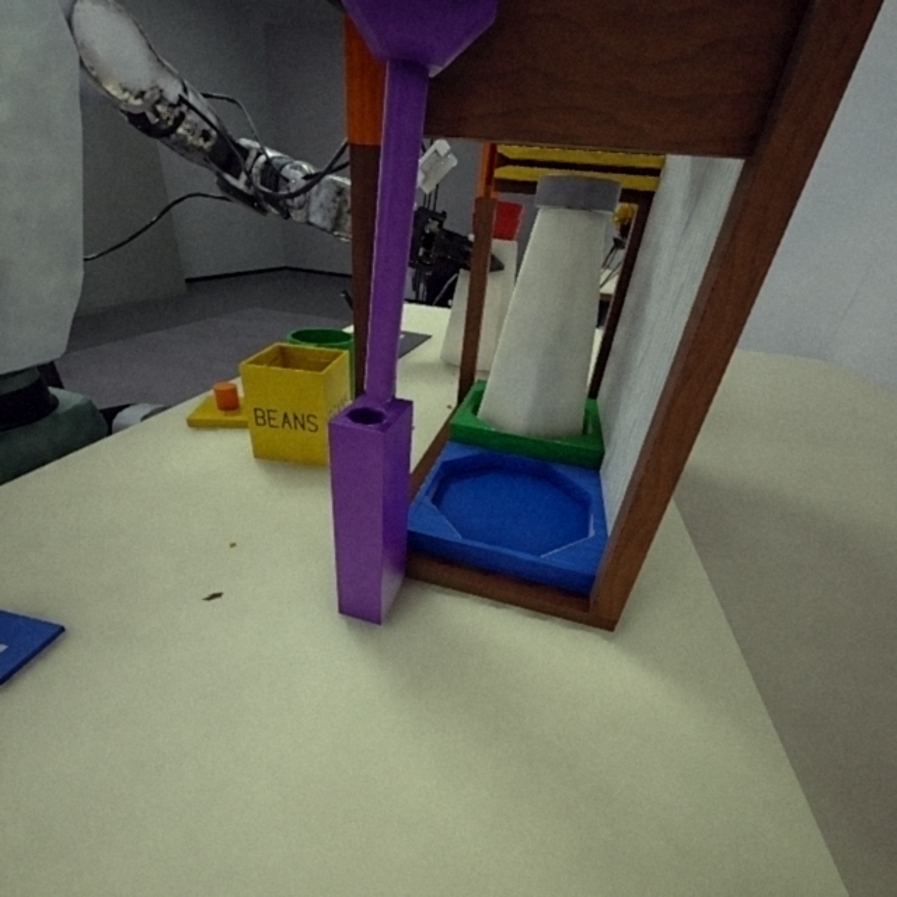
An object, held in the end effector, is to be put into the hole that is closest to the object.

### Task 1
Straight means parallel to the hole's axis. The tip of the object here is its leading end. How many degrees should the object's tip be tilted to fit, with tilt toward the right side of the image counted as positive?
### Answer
4°
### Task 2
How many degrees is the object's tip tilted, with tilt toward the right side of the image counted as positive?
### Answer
-4°
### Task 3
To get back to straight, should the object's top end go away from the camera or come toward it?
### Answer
Away
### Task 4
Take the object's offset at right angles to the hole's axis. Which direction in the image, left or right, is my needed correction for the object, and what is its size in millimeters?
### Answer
Left, 3.6 mm
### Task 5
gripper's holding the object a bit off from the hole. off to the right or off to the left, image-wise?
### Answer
to the right
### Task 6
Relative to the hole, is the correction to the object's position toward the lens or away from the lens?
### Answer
Away from the lens
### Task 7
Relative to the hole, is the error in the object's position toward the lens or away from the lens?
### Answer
Toward the lens
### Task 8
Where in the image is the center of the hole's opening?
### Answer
(367, 415)
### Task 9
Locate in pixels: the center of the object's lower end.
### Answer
(378, 399)
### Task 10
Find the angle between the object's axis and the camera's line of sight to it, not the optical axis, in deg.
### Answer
64
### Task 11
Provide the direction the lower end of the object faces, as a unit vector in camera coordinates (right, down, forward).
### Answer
[-0.17, 0.84, 0.52]
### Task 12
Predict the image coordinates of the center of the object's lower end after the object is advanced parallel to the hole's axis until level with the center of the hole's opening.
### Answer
(378, 419)
